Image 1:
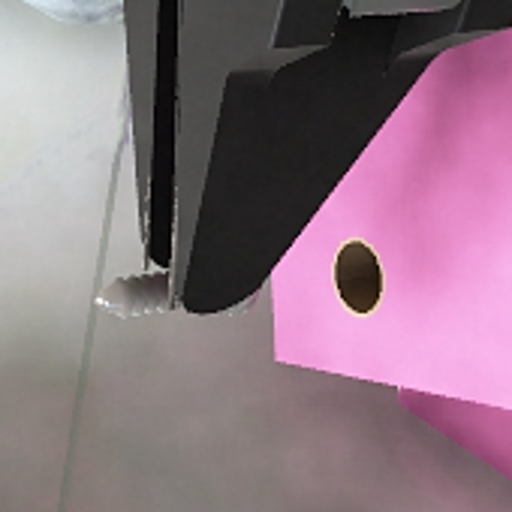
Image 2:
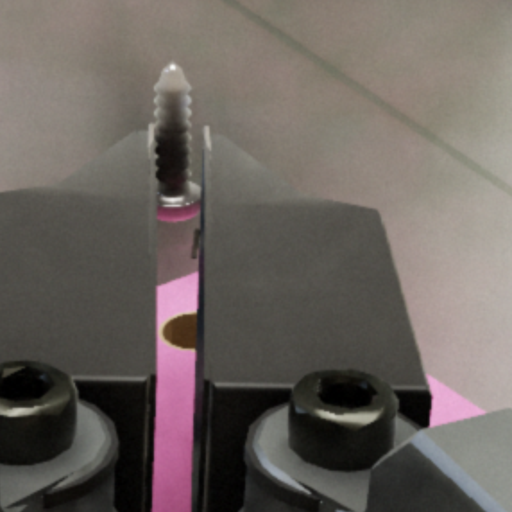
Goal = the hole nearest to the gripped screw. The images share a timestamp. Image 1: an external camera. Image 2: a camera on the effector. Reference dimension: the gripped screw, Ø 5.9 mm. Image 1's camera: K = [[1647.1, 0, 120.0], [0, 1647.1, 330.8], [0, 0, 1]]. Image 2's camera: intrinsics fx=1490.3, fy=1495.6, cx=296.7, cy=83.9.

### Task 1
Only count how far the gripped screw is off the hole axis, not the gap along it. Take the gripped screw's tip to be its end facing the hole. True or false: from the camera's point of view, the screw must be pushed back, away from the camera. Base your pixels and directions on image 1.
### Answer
True
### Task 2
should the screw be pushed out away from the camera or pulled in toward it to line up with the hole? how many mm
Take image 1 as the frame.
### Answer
pushed out away from the camera, 4.3 mm
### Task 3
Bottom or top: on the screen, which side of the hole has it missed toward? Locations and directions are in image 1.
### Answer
top
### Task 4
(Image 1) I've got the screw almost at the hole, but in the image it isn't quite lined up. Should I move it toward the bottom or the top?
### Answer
bottom
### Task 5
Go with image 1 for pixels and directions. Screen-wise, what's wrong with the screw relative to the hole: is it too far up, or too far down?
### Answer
It's too far up on the screen.
